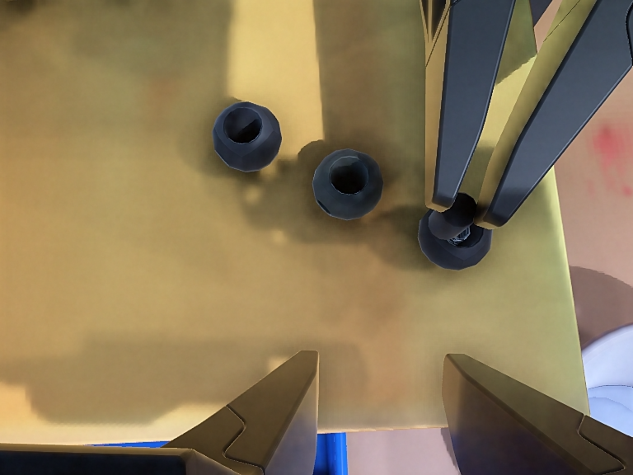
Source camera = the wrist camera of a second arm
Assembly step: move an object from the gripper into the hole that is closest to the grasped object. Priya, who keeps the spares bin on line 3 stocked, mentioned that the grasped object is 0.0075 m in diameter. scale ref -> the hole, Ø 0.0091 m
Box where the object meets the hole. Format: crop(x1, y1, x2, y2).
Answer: crop(370, 150, 510, 290)
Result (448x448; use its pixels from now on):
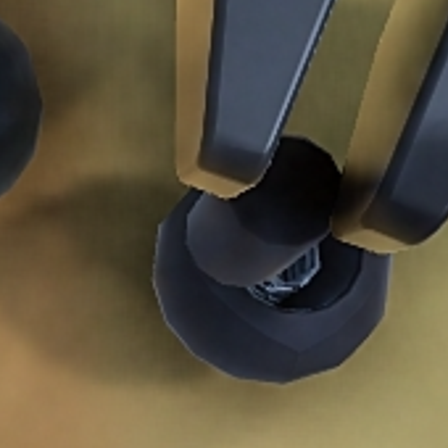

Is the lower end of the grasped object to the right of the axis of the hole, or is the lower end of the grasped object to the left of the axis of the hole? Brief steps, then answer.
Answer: Leading end at [237, 236], hole at [295, 248]
Gap along the axis ≈ 2.6 mm
Pushed straight in, it lands at [229, 244]
Its miss has a component of 66.4 px to the left
Scale that way ≈ 13.7 px/mm
Offset = 66.4 / 13.7 = 4.8 mm
Final answer: left

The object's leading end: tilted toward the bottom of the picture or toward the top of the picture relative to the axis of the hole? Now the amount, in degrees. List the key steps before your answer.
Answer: Leading end at [237, 236]
10 mm back along its center line: [276, 198]
If it were straight, that would be at [274, 203]
The difference has a component of 4.9 px toward the top of the picture
At about 14.88 px/mm, that's 4.9 / 14.88 = 0.3 mm
Its back end leans asin(0.3 / 10) = 2° that way, so its leading end points toward the bottom of the picture
Final answer: 2° down

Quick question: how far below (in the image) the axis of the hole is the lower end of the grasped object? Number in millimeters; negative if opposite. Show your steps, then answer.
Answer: Leading end at [237, 236], hole at [295, 248]
Gap along the axis ≈ 2.6 mm
Pushed straight in, it lands at [229, 244]
Its miss has a component of 4.2 px toward the top of the picture
Scale that way ≈ 13.38 px/mm
Offset = 4.2 / 13.38 = 0.3 mm
Final answer: -0.3

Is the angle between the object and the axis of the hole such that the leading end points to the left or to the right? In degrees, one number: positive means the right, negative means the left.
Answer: -1
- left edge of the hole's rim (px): [232, 248]
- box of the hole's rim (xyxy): [233, 187, 358, 309]
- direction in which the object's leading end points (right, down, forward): [0.00, 0.22, 0.98]
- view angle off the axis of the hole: 20°
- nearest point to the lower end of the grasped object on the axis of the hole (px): [305, 240]
